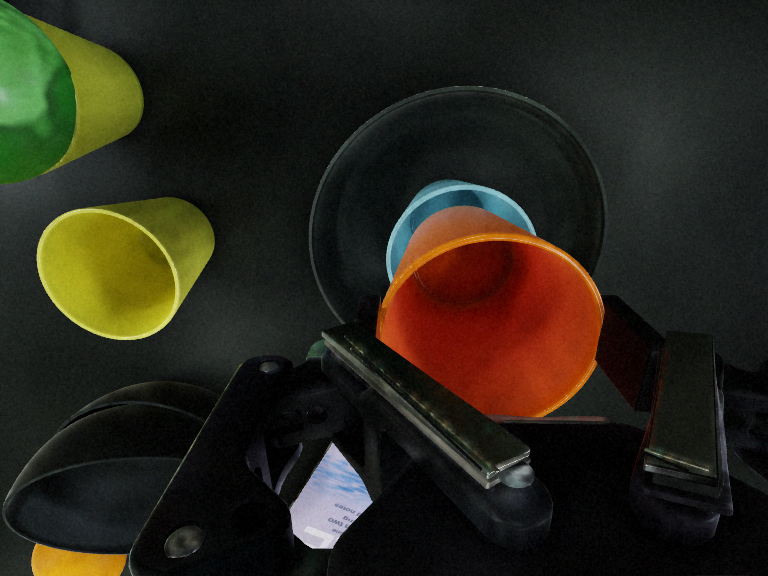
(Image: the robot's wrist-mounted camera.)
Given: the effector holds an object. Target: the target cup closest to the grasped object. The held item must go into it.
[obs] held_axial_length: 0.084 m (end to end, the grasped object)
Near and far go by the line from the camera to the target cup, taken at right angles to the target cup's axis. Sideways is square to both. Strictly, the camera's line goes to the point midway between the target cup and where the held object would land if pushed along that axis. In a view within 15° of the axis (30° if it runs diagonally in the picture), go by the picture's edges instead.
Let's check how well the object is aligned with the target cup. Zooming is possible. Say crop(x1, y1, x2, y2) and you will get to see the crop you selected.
crop(300, 70, 600, 370)
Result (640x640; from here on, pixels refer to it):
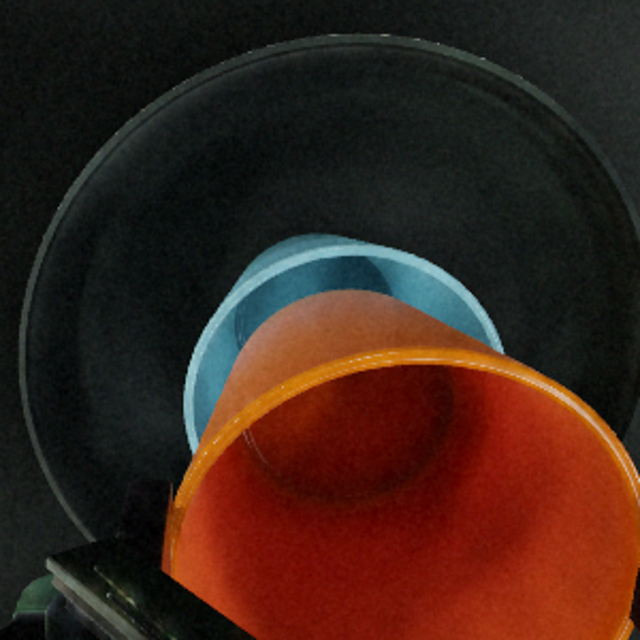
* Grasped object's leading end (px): (341, 400)
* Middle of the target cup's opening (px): (345, 408)
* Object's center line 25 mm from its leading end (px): (355, 440)
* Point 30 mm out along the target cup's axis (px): (362, 456)
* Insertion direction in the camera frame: [0.04, -0.39, 0.92]
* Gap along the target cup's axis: 1 mm
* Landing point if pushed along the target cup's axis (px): (341, 398)
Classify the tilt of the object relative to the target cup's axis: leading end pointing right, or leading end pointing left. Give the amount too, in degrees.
0 deg
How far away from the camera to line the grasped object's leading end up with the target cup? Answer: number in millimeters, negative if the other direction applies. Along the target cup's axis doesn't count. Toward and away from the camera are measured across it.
3
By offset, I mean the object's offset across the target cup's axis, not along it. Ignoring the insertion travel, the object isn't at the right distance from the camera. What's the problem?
It's too close to the camera.
